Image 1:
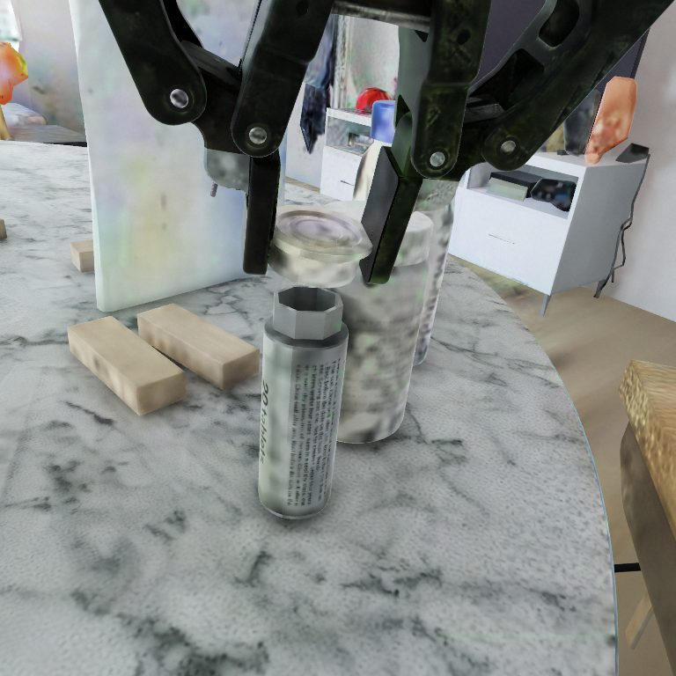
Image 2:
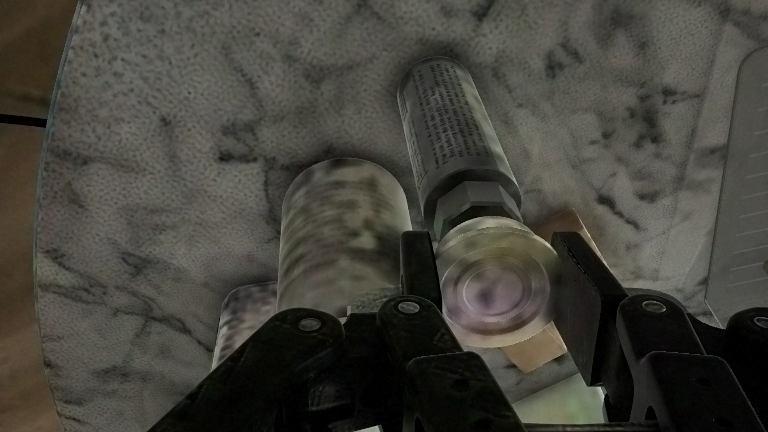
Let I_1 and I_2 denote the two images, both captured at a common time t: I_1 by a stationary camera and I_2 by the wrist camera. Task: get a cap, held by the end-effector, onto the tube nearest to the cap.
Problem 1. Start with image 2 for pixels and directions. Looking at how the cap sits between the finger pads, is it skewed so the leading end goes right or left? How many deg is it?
Right, 2°
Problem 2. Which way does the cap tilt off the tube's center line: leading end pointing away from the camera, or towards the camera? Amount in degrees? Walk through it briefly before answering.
If it were straight, the cap would be seen about 44° from end-on
It's seen about 35° from end-on
Its tail end leans 44 - 35 = 9° towards the camera, so its leading end points away from the camera
Final answer: Away, 9°
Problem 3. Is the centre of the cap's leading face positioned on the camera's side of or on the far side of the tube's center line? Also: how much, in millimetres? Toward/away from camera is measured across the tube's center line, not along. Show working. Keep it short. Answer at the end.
Image 2: leading end at (487, 263), tube at (480, 234)
Image 1: leading end at (311, 265), tube at (308, 298)
Let g be the gap along the axis, d the offset away from image 2's camera, and s the offset to the right in image 2
s ≈ -0.6 mm
In image 2 it looks 7.7 mm out along the axis: 0.66 g + 0.75 d = 7.7
In image 1 it looks 10.5 mm out along the axis: 0.92 g + 0.35 d - 0.2 s = 10.5
Solving: g = 11.1 mm, d = 0.5 mm
Final answer: Far side, 0.5 mm
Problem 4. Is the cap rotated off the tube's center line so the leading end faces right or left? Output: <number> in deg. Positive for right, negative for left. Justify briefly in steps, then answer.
Leading end at (487, 263)
10 mm back along its center line: (492, 286)
If it were straight, that would be at (496, 289)
The difference has a component of 2.0 px left
At about 4.09 px/mm, that's 2.0 / 4.09 = 0.5 mm
Its tail end leans asin(0.5 / 10) = 3° that way, so its leading end points right
Final answer: 3
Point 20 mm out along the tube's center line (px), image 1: (312, 239)
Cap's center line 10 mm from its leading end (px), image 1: (317, 237)
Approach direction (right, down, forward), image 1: [-0.09, 0.88, 0.46]
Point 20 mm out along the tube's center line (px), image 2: (496, 284)
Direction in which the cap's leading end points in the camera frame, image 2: [0.01, -0.51, 0.86]
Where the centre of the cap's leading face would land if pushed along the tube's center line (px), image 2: (478, 235)
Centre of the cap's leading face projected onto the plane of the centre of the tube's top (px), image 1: (309, 298)
